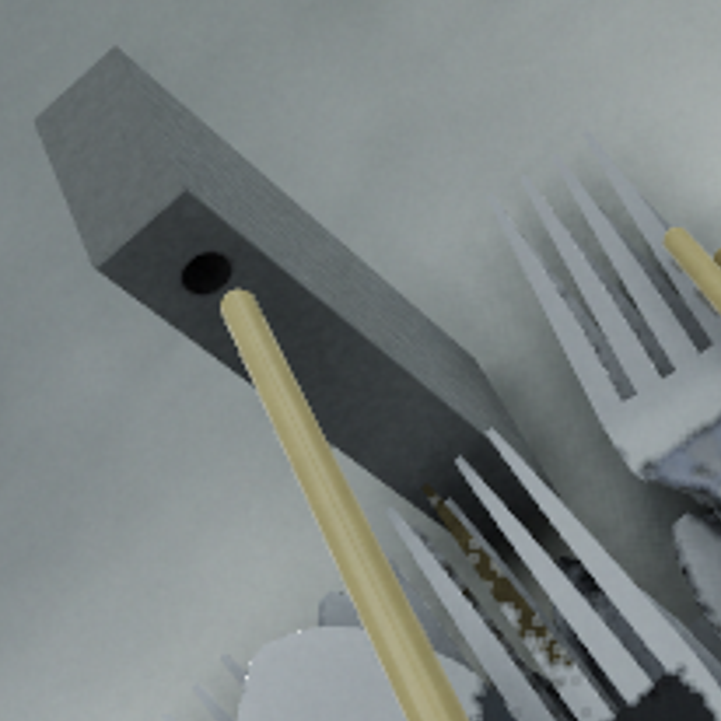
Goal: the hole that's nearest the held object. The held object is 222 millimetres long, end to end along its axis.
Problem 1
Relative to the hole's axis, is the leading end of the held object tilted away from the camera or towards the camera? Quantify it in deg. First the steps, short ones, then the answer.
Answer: Leading end at (234, 297)
50 mm back along its center line: (402, 648)
If it were straight, that would be at (389, 618)
The difference has a component of 35.5 px away from the camera
At about 6.42 px/mm, that's 35.5 / 6.42 = 5.5 mm
Its rear end leans asin(5.5 / 50) = 6° that way, so its leading end points towards the camera
Answer: 6° towards
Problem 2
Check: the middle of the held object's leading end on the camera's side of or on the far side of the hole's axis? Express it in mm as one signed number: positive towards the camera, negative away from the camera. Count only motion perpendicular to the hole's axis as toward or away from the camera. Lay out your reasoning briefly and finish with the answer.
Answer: Leading end at (234, 297), hole at (206, 273)
Gap along the axis ≈ 12.2 mm
Pushed straight in, it lands at (203, 235)
Its miss has a component of 36.4 px towards the camera
Scale that way ≈ 6.45 px/mm
Offset = 36.4 / 6.45 = 5.6 mm
Answer: 5.6
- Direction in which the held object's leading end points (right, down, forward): [-0.37, -0.68, 0.64]
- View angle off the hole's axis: 41°
